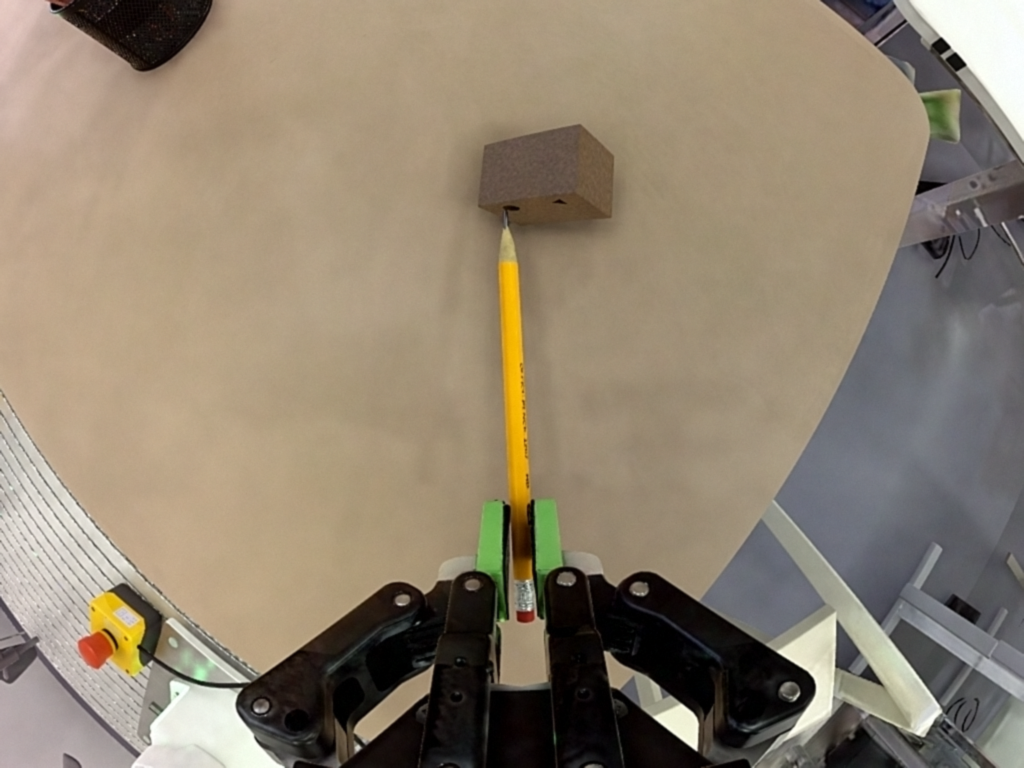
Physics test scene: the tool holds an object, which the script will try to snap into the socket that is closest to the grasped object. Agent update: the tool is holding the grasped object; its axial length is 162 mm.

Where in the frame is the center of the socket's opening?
(511, 208)
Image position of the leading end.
(505, 209)
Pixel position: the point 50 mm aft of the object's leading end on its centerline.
(511, 322)
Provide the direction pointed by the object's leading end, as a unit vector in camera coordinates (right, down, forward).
[-0.05, -0.98, 0.18]
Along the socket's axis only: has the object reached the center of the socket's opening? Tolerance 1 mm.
yes
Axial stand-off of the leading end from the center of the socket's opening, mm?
1 mm
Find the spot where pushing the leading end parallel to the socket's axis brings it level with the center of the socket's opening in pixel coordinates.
(505, 207)
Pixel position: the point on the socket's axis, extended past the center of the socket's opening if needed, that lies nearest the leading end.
(511, 210)
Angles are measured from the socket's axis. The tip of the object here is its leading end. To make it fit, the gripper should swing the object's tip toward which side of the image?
Right
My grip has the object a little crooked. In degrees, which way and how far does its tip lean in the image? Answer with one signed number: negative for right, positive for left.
7°
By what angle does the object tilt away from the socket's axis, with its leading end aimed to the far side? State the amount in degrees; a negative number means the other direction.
14
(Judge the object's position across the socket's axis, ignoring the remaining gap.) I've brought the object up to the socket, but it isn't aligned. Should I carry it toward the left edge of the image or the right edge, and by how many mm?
The right edge, 2 mm
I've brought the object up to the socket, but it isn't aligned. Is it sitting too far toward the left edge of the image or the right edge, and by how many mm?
The left edge, 2 mm
